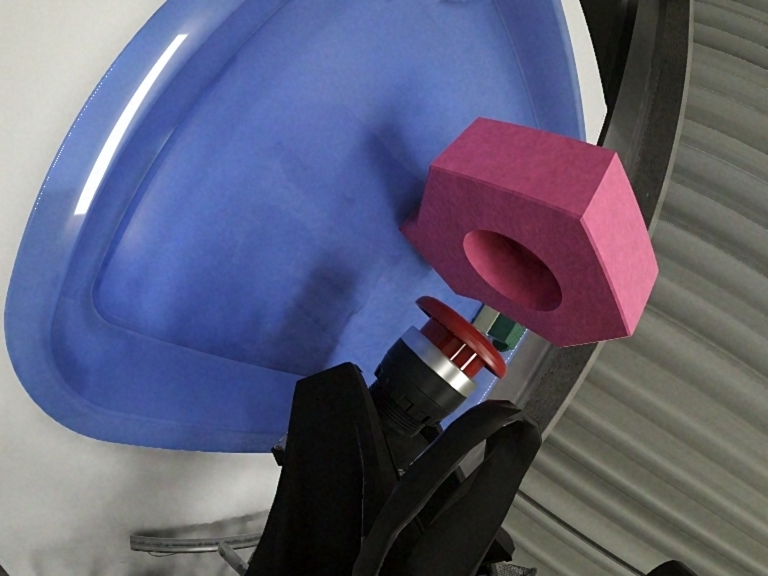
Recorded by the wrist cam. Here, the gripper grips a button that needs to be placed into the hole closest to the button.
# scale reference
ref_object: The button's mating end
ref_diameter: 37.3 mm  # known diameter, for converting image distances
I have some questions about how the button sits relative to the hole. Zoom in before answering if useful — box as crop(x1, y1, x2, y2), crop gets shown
crop(320, 190, 630, 500)
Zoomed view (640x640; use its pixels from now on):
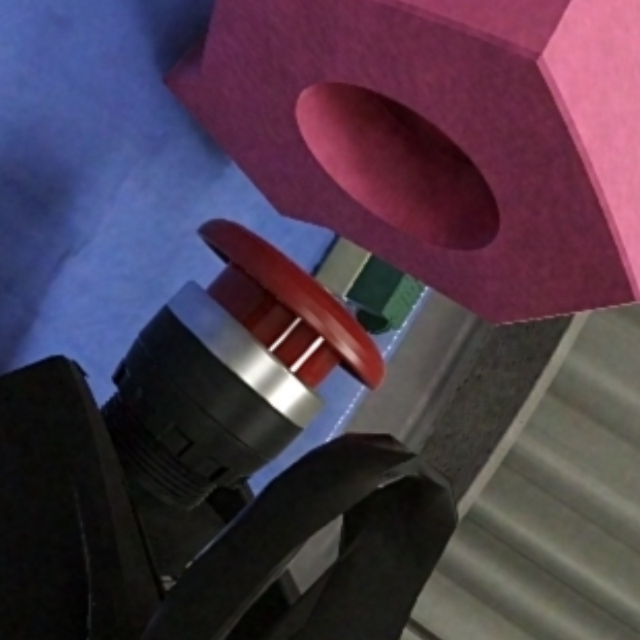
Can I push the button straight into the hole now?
No. Tilt the button's rear end 3.9 deg to the right and 8.6 deg toward the viewer, pivoting on its leading end. Then slide it straight in.
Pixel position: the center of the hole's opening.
(393,172)
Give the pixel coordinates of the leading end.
(311,281)
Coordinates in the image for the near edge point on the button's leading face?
(317,271)
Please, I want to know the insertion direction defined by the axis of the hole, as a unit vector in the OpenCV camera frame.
[0.65, -0.74, 0.18]
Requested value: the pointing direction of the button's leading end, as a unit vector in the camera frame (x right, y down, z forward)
[0.67, -0.74, 0.02]
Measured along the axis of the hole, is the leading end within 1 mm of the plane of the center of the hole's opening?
No
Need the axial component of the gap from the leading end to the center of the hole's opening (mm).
23
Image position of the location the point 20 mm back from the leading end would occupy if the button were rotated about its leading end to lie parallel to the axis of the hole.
(230,383)
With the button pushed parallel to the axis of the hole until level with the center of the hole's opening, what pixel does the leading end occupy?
(392,171)
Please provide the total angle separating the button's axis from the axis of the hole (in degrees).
9.4
